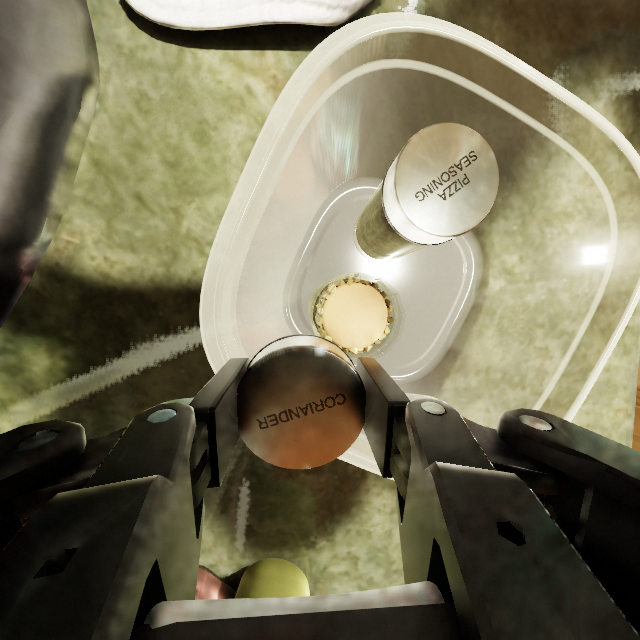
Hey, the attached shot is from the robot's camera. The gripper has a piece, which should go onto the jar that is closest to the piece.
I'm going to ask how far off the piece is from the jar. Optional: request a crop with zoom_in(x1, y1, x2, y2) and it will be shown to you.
zoom_in(90, 190, 430, 530)
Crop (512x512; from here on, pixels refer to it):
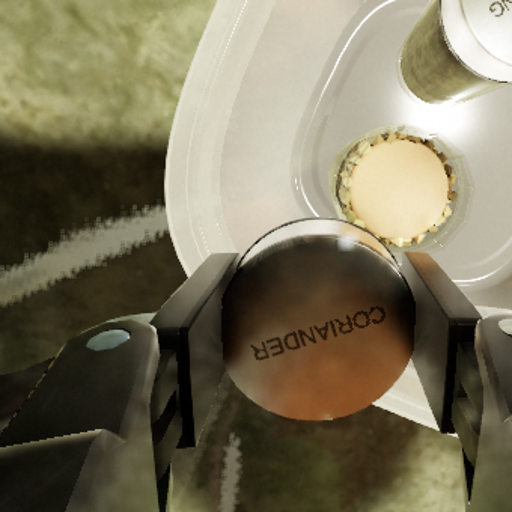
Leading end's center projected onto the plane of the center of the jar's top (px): (319, 289)
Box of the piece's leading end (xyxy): [228, 216, 405, 383]
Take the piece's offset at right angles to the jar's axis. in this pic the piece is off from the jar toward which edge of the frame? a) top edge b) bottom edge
b
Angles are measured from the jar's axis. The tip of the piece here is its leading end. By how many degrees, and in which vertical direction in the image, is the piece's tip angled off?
3° up
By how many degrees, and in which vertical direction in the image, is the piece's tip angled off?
3° up
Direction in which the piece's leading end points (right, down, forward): [-0.07, -0.15, 0.99]
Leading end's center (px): (318, 302)
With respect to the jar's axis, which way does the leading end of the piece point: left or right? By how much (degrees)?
0°
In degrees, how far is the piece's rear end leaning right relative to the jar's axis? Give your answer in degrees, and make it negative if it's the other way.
0
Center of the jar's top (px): (408, 193)
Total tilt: 3°
